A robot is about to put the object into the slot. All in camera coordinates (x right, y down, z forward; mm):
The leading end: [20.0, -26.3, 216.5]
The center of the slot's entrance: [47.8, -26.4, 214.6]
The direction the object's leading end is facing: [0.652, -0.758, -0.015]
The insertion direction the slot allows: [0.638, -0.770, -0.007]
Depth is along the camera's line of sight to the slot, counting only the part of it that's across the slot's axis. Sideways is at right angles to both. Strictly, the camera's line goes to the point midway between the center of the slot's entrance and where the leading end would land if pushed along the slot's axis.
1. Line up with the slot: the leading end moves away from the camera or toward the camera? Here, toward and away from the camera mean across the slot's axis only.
toward
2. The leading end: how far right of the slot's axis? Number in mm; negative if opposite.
-21.4
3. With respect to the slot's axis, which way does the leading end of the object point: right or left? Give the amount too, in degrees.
right, 1°
